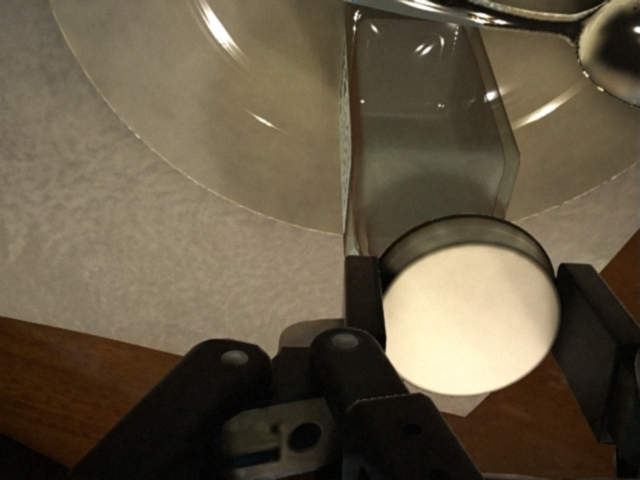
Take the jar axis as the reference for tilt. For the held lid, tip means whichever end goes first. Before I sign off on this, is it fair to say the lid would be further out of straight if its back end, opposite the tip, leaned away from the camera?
No
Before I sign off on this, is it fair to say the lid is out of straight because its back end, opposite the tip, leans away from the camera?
No
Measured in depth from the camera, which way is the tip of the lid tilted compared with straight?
Away from the camera
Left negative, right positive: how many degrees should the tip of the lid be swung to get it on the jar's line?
3°
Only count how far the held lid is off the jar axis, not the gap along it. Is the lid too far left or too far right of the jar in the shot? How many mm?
Right, 4 mm
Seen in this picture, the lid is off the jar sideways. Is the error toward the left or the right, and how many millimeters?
Toward the right, 4 mm
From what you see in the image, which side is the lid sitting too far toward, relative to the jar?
The right
